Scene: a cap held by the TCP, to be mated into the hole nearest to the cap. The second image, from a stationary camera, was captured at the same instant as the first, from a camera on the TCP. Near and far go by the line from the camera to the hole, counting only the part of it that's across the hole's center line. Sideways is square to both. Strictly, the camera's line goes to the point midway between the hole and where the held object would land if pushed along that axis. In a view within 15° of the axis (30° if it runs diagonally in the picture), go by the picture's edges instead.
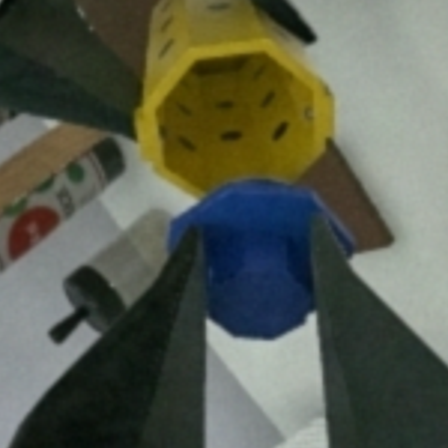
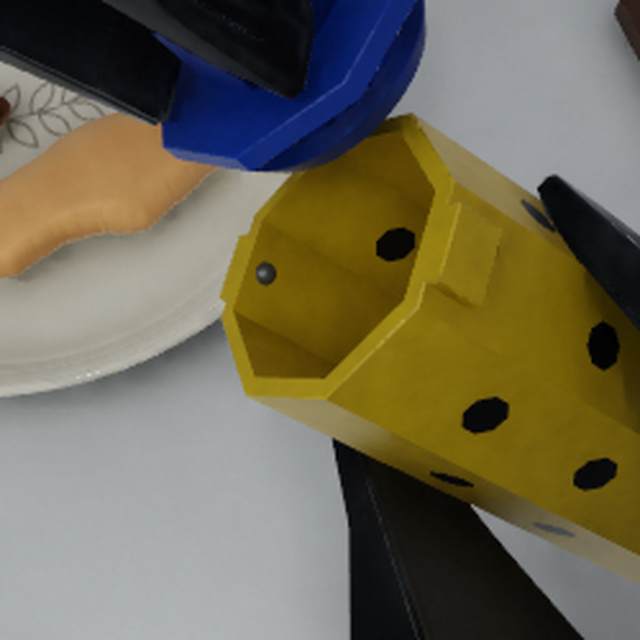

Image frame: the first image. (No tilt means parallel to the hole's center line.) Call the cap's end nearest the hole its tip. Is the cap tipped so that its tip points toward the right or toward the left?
Its tip points toward the right.

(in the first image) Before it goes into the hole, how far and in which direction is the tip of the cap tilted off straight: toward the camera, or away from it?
4° toward the camera

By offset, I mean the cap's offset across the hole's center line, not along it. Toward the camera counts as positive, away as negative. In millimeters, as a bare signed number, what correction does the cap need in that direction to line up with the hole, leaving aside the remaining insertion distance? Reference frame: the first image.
27.4

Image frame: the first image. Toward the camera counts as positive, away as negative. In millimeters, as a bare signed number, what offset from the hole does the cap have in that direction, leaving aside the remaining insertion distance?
-27.4

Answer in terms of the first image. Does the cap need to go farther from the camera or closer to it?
Closer to the camera, by 27.4 mm.
